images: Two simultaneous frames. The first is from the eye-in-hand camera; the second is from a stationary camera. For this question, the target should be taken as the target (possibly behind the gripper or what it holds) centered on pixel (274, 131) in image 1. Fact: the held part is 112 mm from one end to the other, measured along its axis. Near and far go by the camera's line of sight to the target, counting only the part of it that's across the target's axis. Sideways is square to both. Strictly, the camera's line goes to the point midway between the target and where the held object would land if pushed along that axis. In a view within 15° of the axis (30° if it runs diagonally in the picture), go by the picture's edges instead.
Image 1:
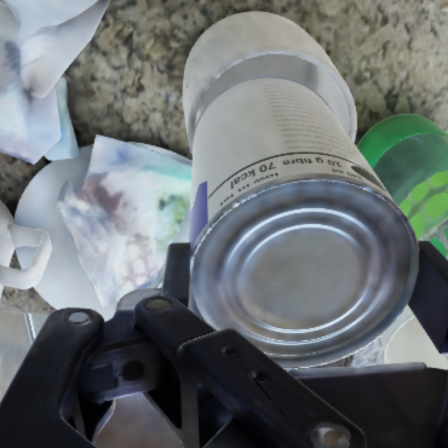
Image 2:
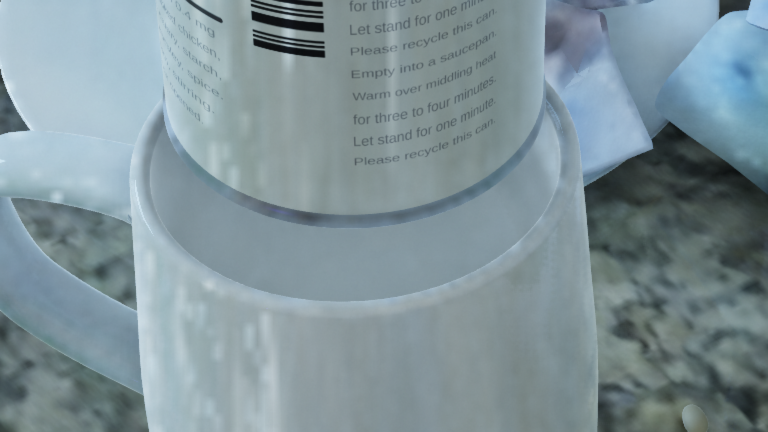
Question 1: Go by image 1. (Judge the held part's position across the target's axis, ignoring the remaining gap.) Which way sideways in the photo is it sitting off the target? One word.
left
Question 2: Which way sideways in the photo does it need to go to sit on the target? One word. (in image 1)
right
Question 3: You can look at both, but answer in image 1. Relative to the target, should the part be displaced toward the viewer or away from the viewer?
Toward the viewer
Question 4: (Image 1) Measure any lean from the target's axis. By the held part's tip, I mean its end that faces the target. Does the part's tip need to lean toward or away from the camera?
It needs to lean toward the camera.
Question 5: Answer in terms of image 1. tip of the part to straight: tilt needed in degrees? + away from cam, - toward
-2°
